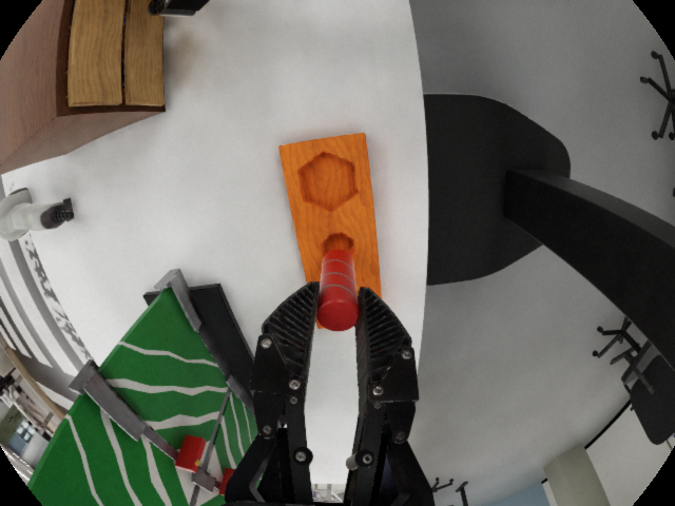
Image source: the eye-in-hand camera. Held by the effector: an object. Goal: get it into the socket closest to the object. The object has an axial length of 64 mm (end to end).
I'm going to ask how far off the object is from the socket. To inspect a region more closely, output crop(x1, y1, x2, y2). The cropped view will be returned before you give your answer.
crop(270, 210, 400, 340)
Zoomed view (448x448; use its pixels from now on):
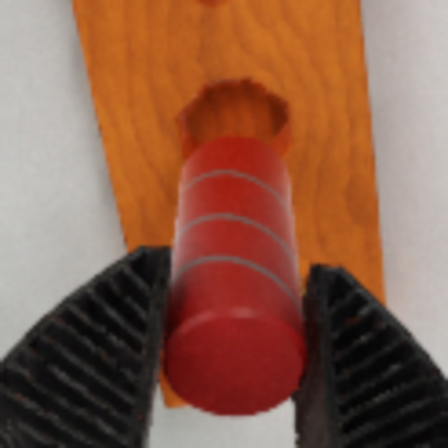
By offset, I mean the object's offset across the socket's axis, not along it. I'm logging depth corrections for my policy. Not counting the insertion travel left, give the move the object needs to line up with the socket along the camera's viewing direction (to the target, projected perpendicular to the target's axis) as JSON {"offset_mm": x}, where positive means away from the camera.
{"offset_mm": -3}
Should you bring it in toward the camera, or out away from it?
In toward the camera
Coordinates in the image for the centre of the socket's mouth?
[235, 131]
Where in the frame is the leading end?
[235, 181]
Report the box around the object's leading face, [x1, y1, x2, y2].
[181, 133, 288, 227]
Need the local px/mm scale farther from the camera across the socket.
3.7
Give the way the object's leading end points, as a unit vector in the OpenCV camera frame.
[0.00, -0.45, 0.89]
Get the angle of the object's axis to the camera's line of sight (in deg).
28.9°
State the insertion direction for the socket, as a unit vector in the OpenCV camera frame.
[0.01, -0.43, 0.90]
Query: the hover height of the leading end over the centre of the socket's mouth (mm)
21 mm
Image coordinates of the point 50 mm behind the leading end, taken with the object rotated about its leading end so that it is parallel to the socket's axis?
[233, 312]
